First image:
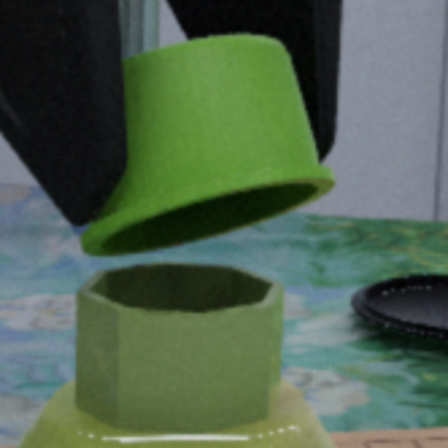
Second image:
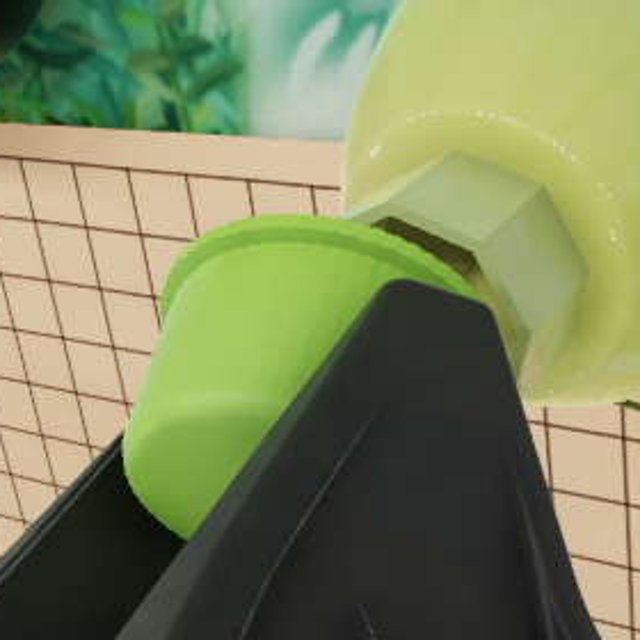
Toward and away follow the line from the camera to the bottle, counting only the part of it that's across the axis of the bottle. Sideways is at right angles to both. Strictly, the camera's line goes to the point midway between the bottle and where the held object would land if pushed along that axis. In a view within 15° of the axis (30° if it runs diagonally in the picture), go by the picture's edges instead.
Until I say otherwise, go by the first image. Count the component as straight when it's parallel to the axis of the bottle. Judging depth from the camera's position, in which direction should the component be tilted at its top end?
Toward the camera's position
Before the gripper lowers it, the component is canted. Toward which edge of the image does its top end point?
Left
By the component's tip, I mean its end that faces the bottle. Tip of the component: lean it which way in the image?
Left
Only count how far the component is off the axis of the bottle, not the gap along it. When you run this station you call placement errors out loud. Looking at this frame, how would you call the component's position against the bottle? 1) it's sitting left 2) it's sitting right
2
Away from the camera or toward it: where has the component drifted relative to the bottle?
Toward it
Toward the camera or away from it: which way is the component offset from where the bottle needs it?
Toward
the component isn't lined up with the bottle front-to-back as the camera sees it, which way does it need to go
back, away from the camera
